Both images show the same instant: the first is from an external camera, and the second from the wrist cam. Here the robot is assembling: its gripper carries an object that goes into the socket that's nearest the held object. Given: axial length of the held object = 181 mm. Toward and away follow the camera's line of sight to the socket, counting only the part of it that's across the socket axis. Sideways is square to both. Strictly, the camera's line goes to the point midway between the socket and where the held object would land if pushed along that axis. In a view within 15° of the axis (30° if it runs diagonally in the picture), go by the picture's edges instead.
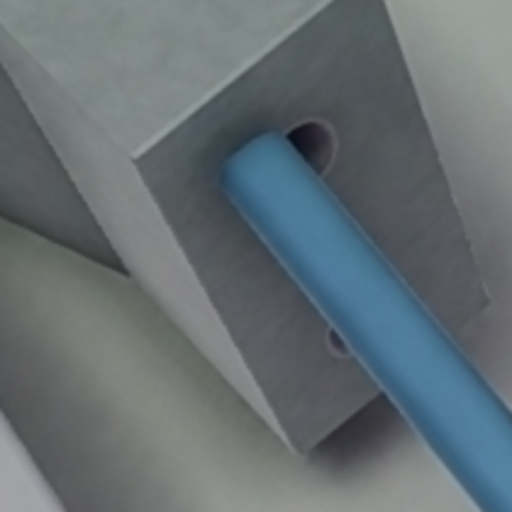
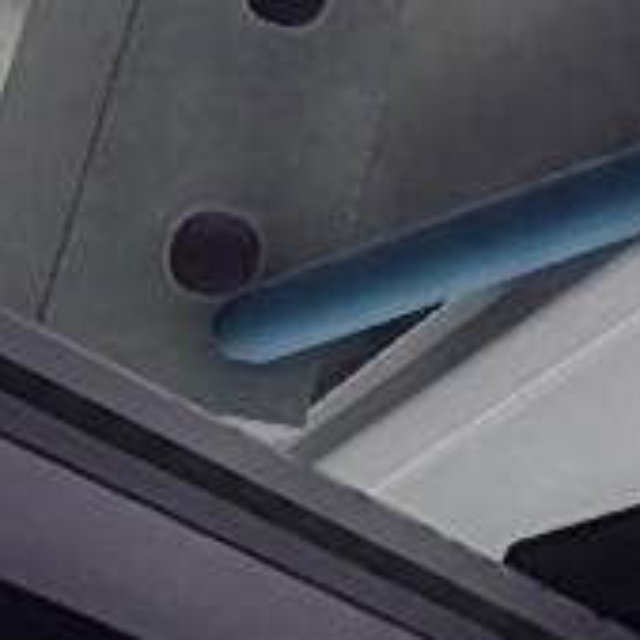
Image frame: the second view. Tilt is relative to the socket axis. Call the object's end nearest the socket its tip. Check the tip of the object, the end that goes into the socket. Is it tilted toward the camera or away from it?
Toward the camera
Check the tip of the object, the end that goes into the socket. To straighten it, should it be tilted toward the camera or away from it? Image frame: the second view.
Away from it
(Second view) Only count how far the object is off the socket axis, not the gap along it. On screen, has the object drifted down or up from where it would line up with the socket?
Down
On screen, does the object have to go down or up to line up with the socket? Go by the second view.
Up
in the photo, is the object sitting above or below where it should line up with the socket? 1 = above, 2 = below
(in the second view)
2
